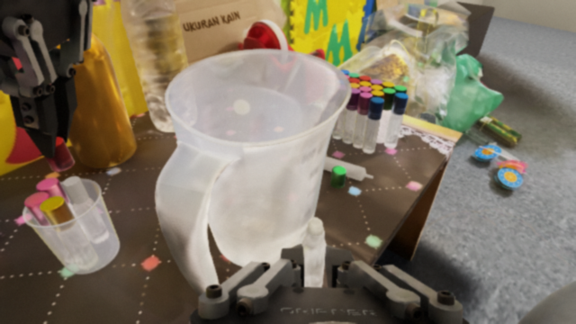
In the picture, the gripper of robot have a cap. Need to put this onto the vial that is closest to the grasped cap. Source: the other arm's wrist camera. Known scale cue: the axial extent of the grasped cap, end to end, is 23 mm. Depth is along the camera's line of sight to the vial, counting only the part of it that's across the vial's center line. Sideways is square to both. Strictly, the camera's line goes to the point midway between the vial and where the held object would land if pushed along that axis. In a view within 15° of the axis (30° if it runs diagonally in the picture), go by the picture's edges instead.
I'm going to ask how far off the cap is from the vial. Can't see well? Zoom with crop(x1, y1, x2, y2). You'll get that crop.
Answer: crop(20, 110, 120, 210)
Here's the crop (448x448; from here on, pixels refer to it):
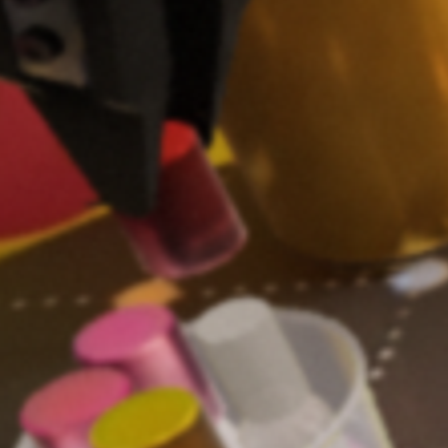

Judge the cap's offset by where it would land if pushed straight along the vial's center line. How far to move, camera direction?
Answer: 6.1 mm toward the camera.

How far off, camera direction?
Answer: 6.1 mm too far from the camera.

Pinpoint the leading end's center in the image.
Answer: (195, 248)

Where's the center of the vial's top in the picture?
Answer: (231, 319)

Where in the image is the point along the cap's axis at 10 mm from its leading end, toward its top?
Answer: (172, 205)

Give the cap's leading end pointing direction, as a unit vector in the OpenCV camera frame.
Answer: [0.00, 0.79, 0.61]

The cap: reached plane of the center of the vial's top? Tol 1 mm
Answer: no

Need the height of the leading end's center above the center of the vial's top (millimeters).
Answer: 13.1

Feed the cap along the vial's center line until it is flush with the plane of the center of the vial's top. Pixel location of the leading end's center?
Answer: (224, 302)

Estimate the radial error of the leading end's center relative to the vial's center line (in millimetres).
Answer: 6.1
